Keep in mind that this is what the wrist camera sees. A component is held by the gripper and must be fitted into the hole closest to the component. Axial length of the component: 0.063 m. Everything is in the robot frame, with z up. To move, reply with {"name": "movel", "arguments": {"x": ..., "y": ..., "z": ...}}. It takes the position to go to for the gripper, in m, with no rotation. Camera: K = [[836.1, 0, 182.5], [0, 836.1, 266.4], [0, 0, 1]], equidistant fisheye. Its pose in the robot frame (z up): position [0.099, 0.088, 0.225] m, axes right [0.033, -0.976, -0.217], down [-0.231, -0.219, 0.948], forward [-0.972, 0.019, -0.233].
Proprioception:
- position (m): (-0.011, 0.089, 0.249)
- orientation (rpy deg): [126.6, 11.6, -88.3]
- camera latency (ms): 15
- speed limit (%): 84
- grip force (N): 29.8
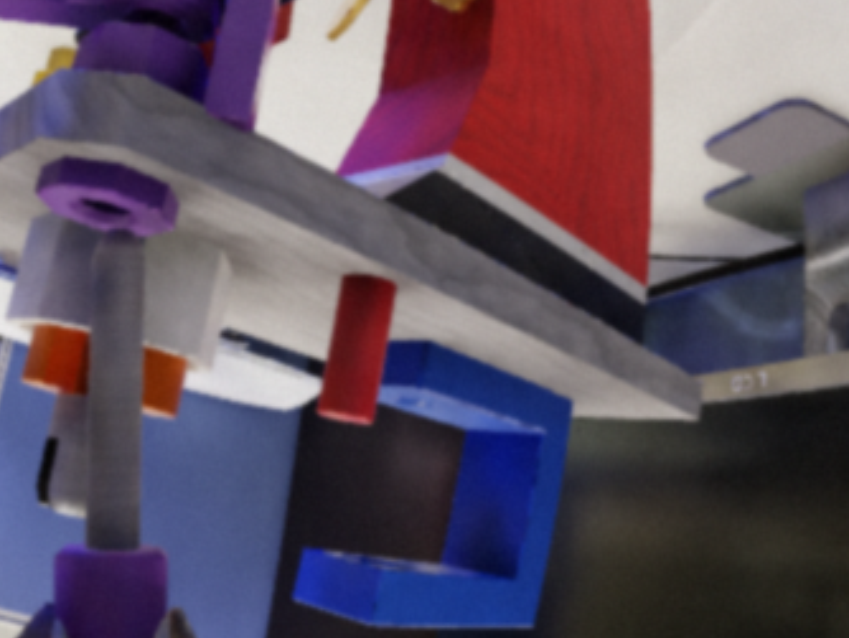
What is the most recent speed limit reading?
84%
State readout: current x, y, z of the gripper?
(-0.011, 0.089, 0.249)
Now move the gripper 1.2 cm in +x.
{"name": "movel", "arguments": {"x": 0.001, "y": 0.089, "z": 0.249}}
